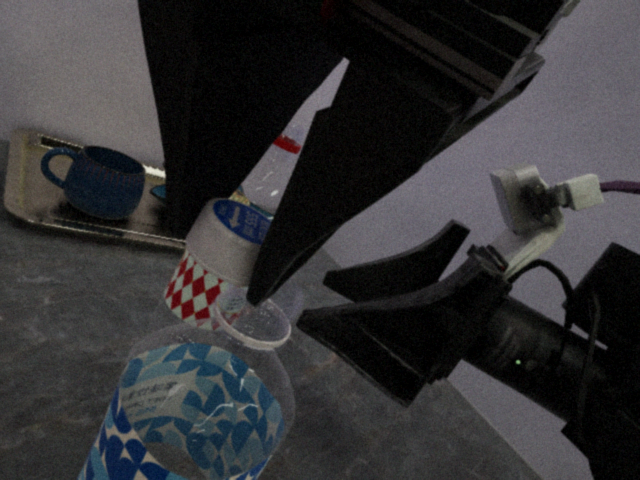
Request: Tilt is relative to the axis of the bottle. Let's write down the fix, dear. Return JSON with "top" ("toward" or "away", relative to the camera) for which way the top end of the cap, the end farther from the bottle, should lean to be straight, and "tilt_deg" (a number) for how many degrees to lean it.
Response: {"top": "away", "tilt_deg": 2}
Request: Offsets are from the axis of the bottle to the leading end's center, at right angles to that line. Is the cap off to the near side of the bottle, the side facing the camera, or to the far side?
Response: near
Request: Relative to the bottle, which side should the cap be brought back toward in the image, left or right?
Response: Right
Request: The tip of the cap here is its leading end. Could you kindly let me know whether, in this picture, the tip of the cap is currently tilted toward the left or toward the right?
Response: The tip is tilted toward the left.
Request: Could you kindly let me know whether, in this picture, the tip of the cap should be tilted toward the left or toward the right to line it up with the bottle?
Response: The tip should be tilted toward the right.
